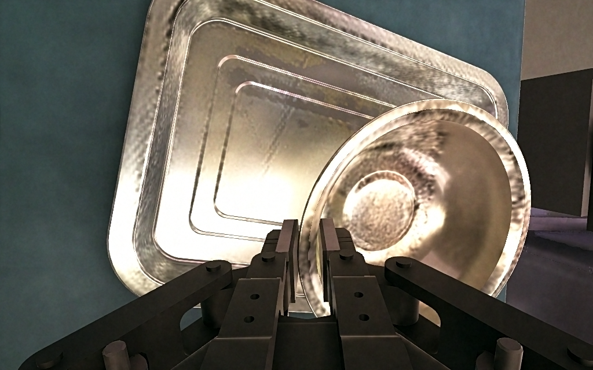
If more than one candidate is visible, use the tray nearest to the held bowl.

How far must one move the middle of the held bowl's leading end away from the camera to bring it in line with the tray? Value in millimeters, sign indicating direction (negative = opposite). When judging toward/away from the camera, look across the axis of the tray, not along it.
-21
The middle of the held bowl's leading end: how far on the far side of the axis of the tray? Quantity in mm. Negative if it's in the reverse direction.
21
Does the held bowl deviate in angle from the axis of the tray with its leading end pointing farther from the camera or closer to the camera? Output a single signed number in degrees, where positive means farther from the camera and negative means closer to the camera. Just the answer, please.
0.7
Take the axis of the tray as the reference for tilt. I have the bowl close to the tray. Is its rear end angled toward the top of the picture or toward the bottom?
Bottom
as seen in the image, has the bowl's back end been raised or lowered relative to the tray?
it's been lowered.
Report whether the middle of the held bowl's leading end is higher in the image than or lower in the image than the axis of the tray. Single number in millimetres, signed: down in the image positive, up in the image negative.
17
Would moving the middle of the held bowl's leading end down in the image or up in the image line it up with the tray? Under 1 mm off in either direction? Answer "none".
Up
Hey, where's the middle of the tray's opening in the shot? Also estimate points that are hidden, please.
[346, 173]
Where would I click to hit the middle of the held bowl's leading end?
[380, 211]
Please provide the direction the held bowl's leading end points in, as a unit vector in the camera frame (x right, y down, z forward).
[-0.29, -0.22, 0.93]
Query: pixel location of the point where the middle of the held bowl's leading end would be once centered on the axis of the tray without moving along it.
[358, 176]
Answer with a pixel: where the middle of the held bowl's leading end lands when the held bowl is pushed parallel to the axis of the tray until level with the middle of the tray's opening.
[367, 206]
